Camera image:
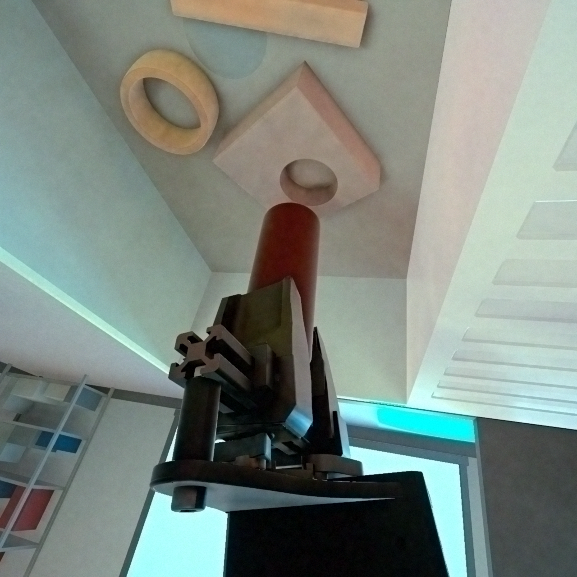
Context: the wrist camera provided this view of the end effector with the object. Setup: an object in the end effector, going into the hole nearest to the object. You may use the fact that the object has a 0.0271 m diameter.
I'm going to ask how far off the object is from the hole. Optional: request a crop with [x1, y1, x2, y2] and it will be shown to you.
[210, 120, 410, 320]
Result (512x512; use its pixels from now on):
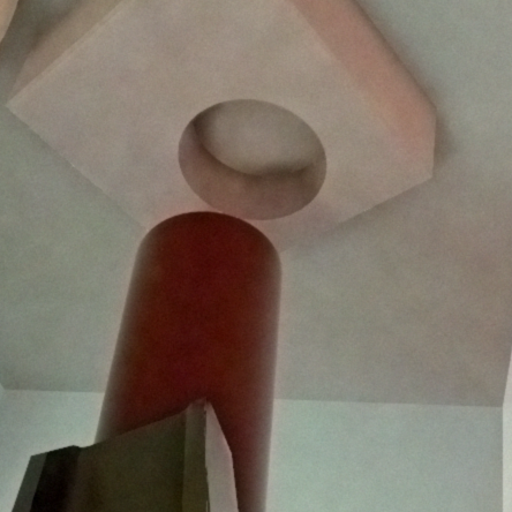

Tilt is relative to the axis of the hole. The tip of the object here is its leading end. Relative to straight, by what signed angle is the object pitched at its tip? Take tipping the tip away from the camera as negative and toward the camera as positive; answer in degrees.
-6°

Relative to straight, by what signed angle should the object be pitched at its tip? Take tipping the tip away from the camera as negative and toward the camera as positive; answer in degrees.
+6°

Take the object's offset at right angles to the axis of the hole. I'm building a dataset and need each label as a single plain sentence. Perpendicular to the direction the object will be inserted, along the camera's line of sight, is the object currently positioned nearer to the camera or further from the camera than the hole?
It is positioned further from the camera.

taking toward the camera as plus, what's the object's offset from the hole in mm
-7 mm

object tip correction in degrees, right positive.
4

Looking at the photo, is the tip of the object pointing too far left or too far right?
It's pointing too far left.

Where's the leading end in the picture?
[208, 268]

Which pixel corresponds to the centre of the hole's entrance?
[251, 164]

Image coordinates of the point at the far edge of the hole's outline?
[238, 217]

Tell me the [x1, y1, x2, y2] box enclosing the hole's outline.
[177, 99, 326, 220]

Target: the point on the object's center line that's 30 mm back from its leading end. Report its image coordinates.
[190, 395]

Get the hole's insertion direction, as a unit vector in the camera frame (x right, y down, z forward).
[0.18, -0.84, 0.52]

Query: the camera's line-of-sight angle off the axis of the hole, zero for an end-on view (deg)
41°

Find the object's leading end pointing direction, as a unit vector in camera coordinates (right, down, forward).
[0.11, -0.80, 0.59]

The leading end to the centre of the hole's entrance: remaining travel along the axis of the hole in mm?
22 mm

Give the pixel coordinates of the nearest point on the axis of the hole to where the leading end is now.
[232, 248]

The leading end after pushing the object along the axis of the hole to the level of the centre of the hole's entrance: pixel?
[228, 186]

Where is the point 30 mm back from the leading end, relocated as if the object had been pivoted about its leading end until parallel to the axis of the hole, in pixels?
[176, 402]
